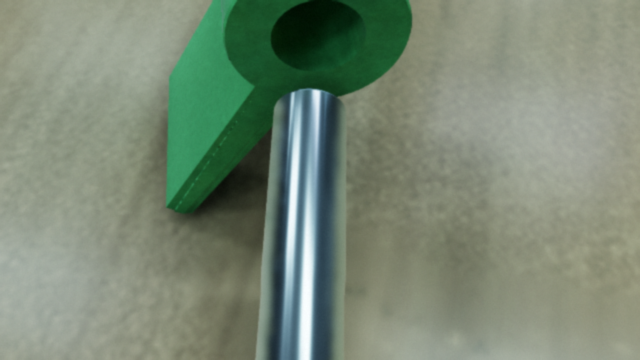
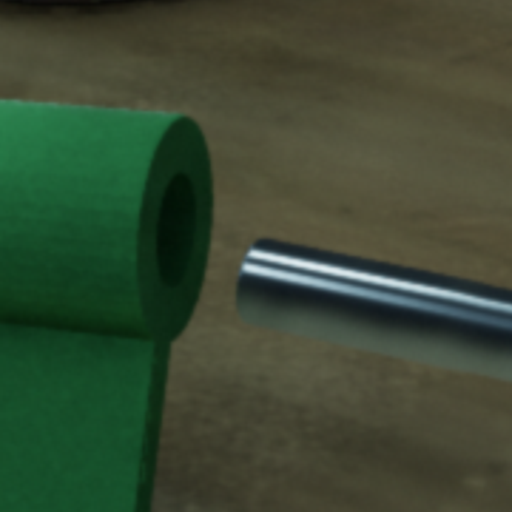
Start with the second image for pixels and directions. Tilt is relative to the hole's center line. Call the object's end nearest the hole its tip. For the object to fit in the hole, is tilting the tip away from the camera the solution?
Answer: No

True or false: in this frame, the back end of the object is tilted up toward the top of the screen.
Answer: False

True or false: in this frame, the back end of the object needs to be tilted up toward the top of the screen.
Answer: True

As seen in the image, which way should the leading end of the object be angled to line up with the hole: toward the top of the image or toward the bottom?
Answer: bottom

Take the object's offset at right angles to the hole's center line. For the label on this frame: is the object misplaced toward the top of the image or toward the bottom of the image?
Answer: Bottom
